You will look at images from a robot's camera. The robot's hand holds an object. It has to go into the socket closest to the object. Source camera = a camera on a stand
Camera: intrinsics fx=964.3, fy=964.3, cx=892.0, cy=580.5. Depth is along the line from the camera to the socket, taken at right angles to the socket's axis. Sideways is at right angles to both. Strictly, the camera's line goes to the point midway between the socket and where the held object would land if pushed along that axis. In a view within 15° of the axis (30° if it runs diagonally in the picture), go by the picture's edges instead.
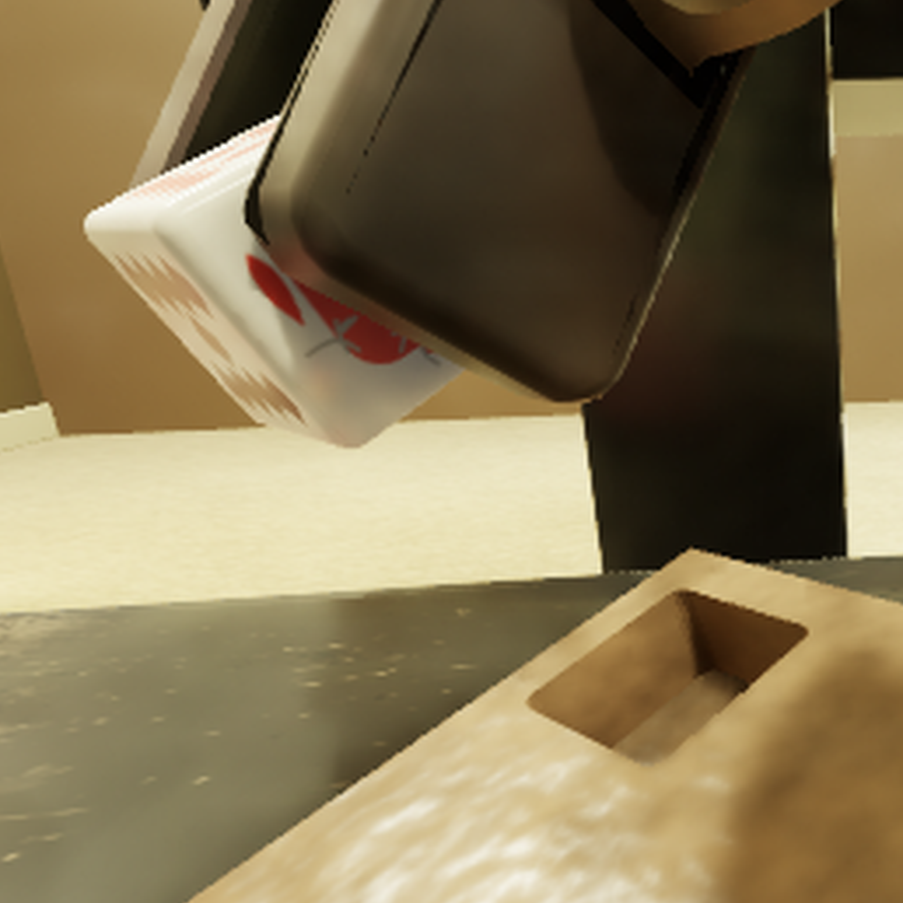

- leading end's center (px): (400, 375)
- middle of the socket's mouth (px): (666, 666)
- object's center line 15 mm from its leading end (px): (242, 166)
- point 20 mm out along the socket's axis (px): (570, 442)
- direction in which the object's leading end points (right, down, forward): [0.31, 0.71, 0.64]
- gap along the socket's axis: 26.3 mm
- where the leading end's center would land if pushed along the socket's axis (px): (549, 666)
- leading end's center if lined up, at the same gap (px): (534, 357)
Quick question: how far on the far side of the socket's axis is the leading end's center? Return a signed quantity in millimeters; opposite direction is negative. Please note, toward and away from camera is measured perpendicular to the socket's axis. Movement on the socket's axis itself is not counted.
7.8
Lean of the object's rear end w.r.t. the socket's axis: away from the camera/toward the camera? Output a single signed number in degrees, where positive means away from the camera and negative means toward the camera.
-5.4
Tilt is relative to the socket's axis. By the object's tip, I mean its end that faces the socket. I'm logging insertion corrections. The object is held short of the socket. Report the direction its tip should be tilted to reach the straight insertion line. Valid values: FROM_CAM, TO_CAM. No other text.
TO_CAM
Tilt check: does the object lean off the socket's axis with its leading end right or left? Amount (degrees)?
right, 9.5°
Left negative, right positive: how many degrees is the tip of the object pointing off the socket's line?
9.5°
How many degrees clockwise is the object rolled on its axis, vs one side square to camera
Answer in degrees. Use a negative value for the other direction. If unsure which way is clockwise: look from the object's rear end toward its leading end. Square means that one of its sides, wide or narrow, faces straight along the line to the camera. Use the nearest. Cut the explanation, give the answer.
-18.1
